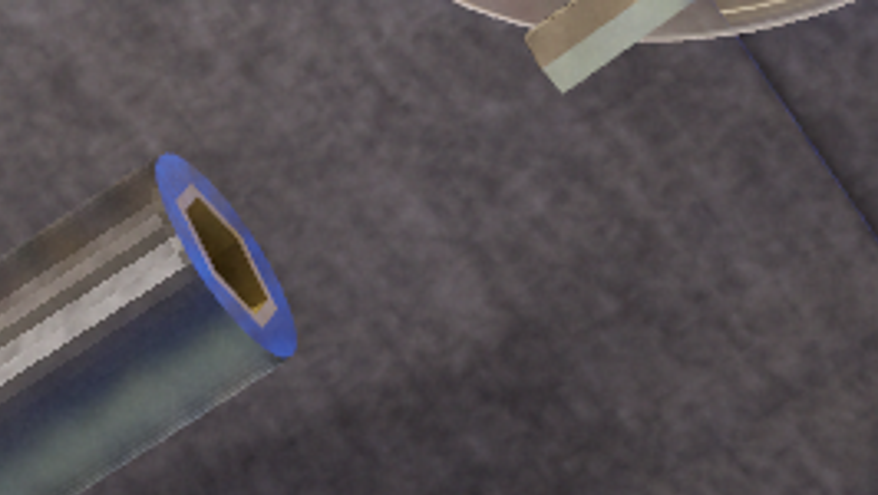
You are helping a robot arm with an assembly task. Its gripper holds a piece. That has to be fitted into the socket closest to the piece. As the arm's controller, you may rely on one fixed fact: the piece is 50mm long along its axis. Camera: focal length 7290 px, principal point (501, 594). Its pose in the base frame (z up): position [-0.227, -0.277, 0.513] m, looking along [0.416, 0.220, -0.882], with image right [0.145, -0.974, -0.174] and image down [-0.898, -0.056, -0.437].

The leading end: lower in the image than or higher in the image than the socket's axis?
lower
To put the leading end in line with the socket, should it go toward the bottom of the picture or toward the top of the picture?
up
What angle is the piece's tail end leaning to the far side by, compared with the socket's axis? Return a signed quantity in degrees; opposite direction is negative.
+3
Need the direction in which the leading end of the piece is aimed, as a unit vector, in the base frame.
[-0.52, 0.80, -0.30]
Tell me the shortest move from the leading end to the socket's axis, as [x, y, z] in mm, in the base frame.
[-1.4, 0.3, 2.9]
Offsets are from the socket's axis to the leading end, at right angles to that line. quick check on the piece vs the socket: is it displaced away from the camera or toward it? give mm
away from the camera, 3.1 mm
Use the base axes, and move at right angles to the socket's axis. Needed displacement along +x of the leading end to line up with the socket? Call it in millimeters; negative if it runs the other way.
-1.4
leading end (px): (544, 63)
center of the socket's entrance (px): (226, 255)
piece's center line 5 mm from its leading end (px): (601, 22)
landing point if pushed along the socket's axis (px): (242, 257)
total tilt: 4°
